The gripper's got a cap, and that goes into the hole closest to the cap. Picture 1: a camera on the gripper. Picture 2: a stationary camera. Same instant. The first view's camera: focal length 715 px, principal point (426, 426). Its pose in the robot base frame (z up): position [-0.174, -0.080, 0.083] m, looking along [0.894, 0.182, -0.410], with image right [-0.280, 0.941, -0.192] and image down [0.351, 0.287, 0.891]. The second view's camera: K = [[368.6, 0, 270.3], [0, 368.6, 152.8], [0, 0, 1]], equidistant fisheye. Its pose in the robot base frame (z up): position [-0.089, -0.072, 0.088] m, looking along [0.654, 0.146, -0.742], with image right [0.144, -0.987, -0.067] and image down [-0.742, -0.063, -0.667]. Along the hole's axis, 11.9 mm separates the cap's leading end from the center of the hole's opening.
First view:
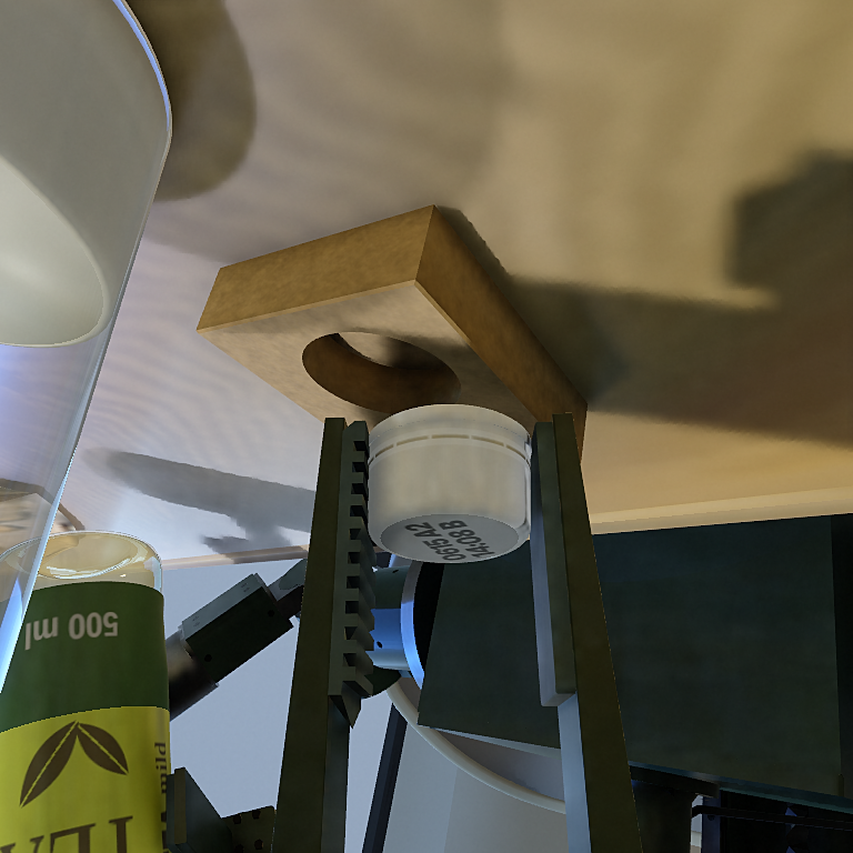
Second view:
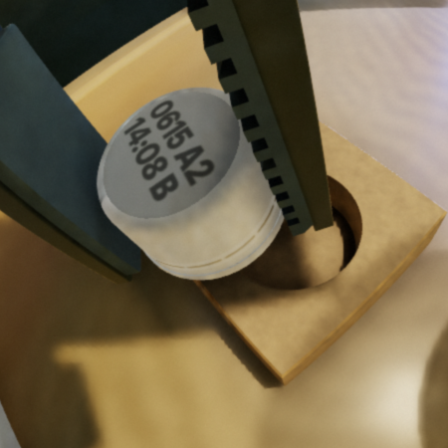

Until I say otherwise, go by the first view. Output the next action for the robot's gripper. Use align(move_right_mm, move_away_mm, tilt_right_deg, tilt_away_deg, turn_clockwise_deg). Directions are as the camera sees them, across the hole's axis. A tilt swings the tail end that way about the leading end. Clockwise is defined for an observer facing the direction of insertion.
align(-15.8, 2.1, -10, 6, 0)
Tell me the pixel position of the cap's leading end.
(448, 443)
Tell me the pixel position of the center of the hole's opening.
(381, 377)
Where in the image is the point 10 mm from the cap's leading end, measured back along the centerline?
(448, 491)
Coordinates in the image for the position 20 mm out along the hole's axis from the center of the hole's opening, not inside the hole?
(358, 468)
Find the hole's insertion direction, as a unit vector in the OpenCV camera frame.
[0.19, -0.89, 0.41]
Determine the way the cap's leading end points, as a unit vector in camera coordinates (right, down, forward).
[0.01, -0.87, 0.49]
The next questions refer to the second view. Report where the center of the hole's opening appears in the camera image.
(290, 222)
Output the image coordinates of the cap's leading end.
(210, 205)
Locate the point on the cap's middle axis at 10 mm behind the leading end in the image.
(190, 179)
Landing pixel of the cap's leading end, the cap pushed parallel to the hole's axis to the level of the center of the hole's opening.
(221, 234)
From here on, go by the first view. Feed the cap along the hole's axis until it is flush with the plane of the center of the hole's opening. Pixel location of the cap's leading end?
(458, 390)
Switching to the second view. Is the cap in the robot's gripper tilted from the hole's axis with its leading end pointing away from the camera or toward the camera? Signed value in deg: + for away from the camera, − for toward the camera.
4
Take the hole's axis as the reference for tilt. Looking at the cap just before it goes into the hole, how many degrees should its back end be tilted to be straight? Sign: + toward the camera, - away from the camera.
-4°
